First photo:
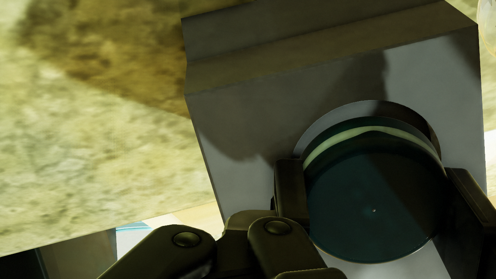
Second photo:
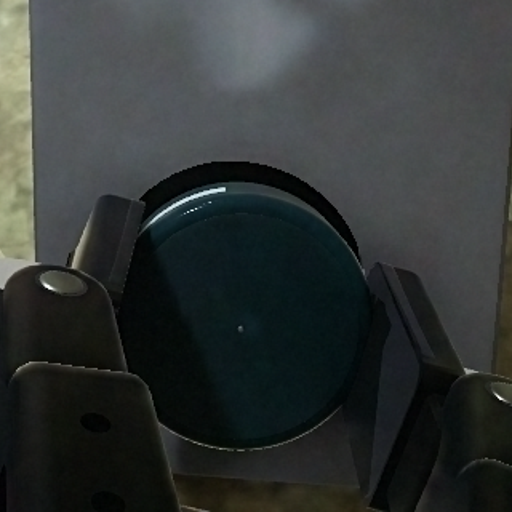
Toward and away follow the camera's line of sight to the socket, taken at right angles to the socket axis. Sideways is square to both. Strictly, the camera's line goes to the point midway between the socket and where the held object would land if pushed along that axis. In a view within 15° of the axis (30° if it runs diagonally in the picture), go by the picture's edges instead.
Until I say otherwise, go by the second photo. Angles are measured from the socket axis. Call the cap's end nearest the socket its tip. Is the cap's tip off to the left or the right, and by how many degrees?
The left, 6°

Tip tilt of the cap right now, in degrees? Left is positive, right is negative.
+6°

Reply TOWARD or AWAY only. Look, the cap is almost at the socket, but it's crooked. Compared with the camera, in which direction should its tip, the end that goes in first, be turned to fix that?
TOWARD

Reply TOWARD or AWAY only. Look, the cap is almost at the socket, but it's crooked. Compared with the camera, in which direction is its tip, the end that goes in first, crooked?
AWAY

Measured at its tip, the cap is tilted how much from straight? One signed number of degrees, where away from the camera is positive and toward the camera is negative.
+3°

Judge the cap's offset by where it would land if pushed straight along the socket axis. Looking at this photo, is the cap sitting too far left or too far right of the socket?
It's sitting too far right.

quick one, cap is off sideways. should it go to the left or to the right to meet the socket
to the left
